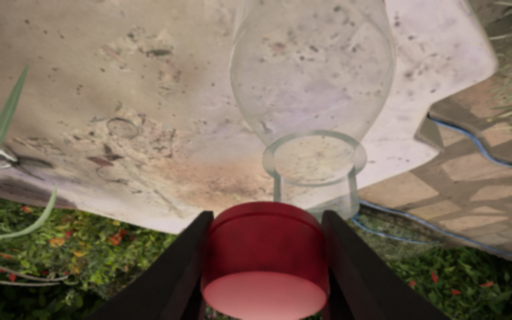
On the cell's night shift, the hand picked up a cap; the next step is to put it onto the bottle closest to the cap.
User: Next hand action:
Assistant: Tilt the cap's tail end 13.8 degrees further from the camera, pivoting on its leading end. Shift the cap 14 mm to the right and 1 mm further from the camera. Then guide it straight on.
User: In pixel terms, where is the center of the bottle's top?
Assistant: (315, 209)
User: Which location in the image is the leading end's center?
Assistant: (266, 236)
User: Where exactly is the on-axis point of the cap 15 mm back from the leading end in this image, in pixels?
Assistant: (264, 289)
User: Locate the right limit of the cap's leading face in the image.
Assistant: (323, 236)
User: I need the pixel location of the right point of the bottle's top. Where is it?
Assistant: (359, 210)
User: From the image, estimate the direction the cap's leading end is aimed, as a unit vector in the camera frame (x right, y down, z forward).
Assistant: [0.05, -0.70, 0.72]
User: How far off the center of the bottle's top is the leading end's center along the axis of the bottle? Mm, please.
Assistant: 9 mm
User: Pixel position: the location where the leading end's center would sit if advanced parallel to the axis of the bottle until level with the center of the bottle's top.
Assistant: (267, 206)
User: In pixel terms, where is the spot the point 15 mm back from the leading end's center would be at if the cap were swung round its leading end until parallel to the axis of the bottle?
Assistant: (263, 293)
